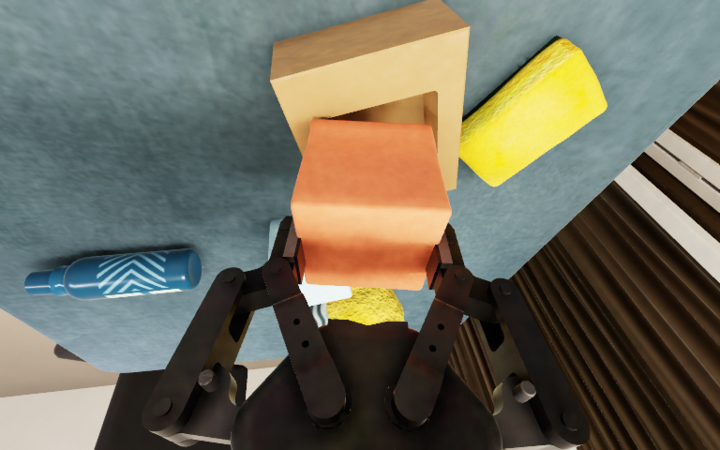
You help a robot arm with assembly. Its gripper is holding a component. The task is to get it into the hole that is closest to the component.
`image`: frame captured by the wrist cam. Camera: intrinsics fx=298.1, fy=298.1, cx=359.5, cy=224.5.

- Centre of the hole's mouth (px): [383, 155]

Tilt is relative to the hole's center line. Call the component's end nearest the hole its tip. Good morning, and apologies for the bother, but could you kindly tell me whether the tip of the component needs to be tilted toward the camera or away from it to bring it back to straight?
Toward

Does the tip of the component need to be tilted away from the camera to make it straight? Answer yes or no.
no

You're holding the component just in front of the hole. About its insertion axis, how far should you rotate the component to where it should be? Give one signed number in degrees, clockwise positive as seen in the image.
-13°

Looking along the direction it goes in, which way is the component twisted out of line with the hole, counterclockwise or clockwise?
It's twisted 13° clockwise out of line.
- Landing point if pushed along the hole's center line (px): [365, 161]
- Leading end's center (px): [367, 168]
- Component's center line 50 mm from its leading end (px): [366, 225]
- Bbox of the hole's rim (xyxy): [314, 89, 438, 204]
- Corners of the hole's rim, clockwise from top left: [314, 121], [438, 89], [437, 181], [343, 204]

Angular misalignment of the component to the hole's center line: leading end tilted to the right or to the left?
Right
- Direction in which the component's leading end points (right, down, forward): [0.02, -0.76, 0.65]
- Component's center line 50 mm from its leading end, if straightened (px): [382, 225]

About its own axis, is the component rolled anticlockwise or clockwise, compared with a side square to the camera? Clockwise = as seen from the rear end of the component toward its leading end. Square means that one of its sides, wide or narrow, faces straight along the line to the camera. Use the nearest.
Clockwise
